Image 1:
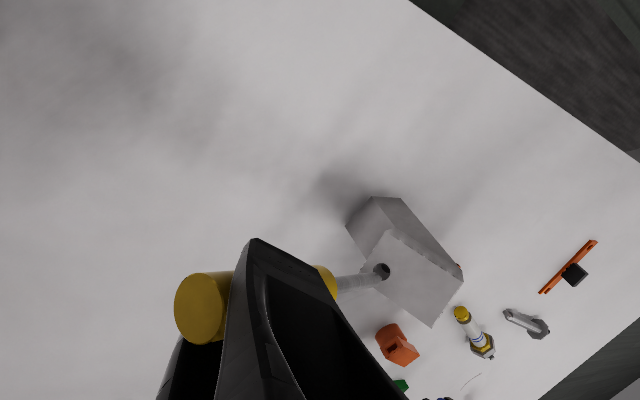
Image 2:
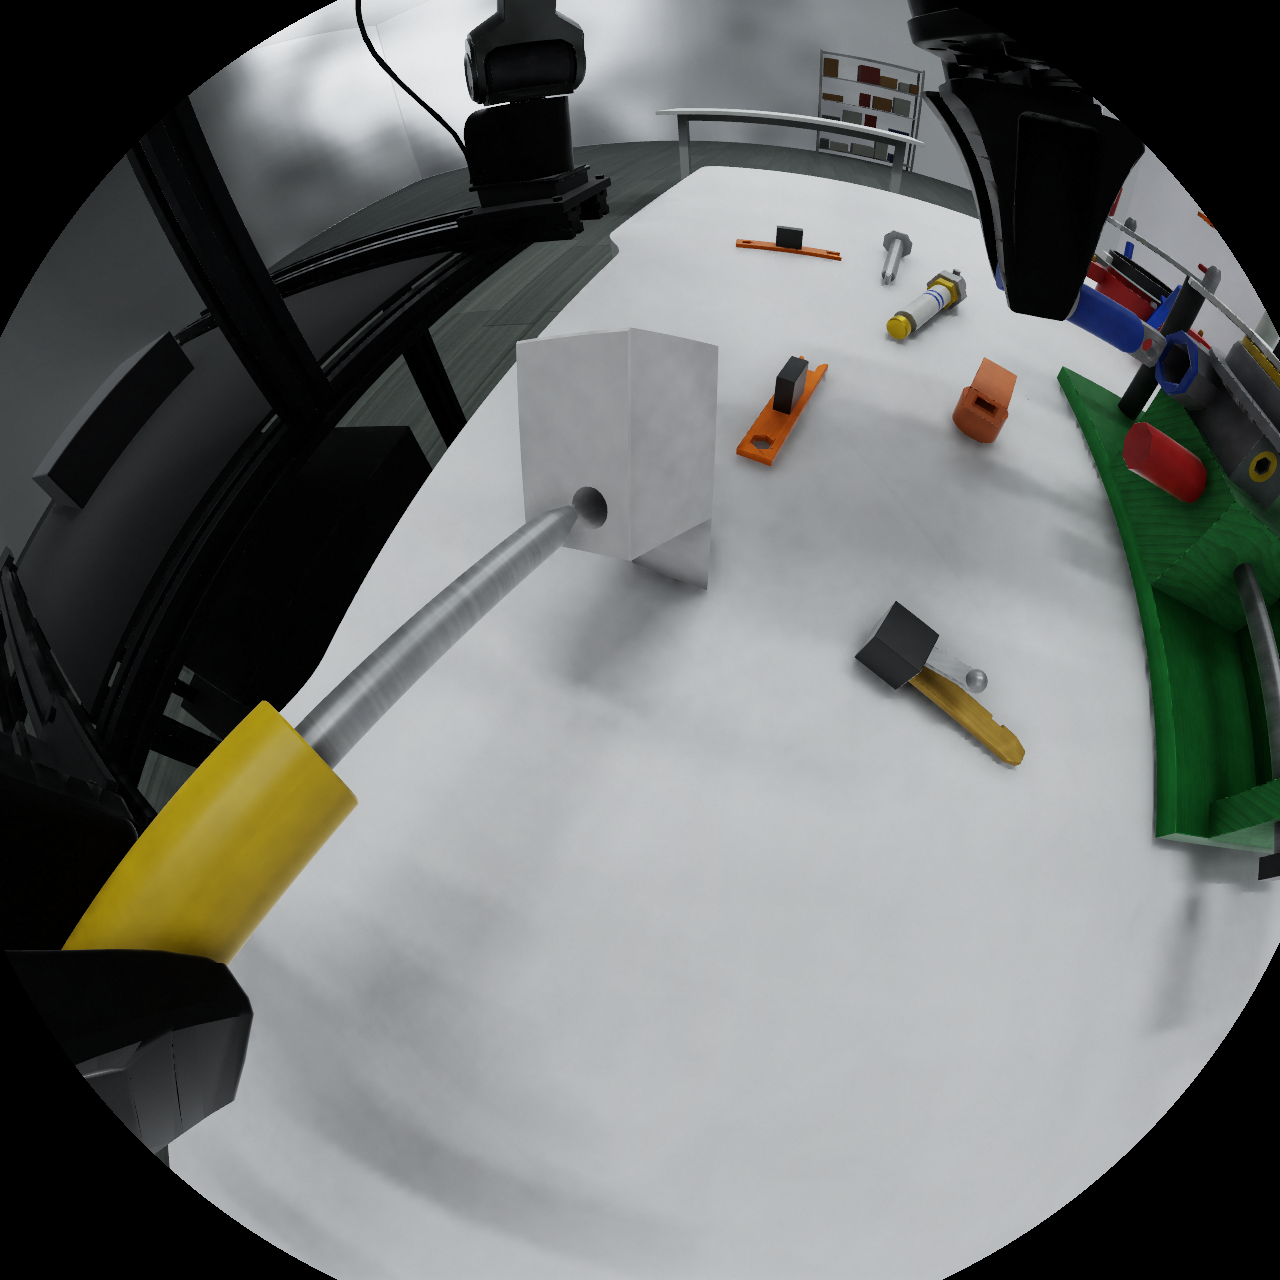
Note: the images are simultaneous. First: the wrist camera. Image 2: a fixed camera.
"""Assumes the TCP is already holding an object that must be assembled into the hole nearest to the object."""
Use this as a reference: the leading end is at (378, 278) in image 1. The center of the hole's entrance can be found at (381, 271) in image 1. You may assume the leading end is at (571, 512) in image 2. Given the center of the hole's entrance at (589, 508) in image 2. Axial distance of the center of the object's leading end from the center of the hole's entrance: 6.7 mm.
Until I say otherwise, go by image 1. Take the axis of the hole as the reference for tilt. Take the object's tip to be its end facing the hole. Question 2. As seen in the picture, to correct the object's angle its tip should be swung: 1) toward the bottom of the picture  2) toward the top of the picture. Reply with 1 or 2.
2
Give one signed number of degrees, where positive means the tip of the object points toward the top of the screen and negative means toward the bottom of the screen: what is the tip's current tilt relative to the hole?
-4.6
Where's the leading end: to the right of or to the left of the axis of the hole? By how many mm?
0.0 mm
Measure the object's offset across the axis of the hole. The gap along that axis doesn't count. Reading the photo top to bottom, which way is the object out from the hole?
Toward the bottom
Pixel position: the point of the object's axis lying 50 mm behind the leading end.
(318, 288)
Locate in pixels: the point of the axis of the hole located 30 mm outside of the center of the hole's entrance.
(368, 283)
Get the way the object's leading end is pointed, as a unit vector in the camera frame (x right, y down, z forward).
[0.50, 0.10, 0.86]
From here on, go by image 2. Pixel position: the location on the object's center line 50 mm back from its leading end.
(316, 745)
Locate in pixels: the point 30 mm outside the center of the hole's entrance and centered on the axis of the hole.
(448, 563)
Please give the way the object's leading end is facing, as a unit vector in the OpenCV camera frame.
[0.47, -0.62, 0.63]
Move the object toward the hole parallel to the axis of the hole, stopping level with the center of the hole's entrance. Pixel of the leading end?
(596, 503)
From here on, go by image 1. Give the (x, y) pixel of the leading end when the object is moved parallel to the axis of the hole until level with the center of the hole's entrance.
(381, 276)
